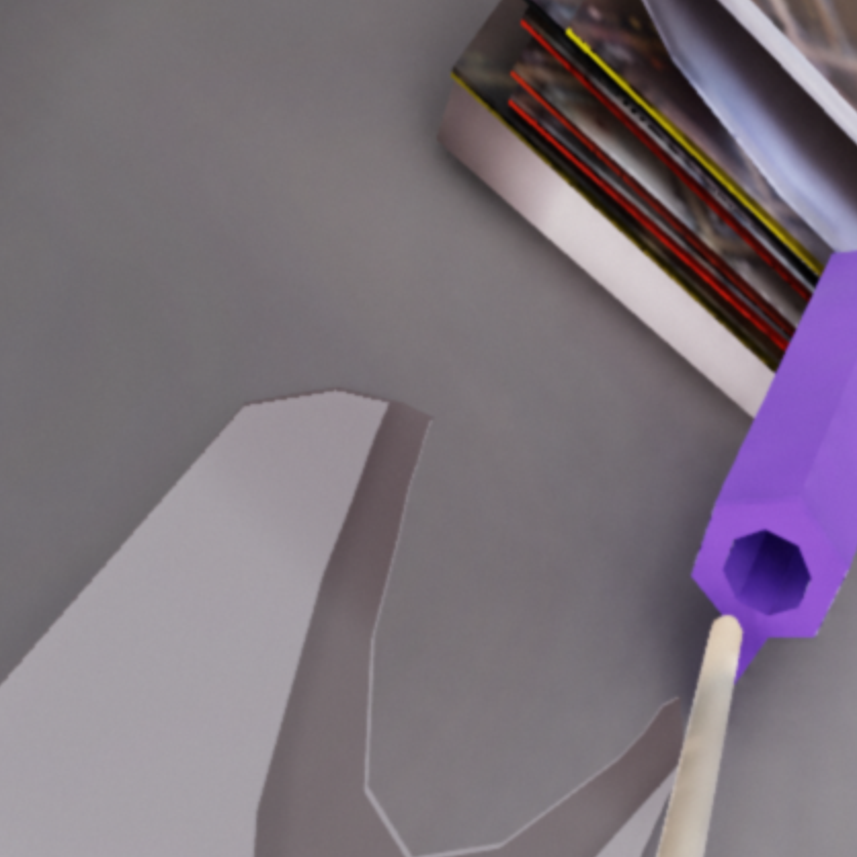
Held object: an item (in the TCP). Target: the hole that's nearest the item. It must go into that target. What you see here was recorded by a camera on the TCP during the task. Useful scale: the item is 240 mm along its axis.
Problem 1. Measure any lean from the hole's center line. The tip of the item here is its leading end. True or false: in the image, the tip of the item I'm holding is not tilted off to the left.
False
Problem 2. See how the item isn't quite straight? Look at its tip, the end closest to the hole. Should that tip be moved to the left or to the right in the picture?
Right
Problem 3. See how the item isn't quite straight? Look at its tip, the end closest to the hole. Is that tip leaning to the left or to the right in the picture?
Left
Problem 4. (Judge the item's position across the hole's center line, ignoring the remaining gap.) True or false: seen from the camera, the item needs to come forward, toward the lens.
True
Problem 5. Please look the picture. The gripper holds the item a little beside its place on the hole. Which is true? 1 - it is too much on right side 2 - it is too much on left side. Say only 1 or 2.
2
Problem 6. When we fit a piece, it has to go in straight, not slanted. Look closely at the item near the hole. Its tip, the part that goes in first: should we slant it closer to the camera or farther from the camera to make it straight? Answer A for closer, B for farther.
A
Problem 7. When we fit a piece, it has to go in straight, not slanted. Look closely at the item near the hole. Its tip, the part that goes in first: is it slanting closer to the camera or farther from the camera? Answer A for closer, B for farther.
B
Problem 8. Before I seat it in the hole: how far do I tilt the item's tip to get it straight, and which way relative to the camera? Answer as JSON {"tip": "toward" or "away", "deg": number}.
{"tip": "toward", "deg": 2}
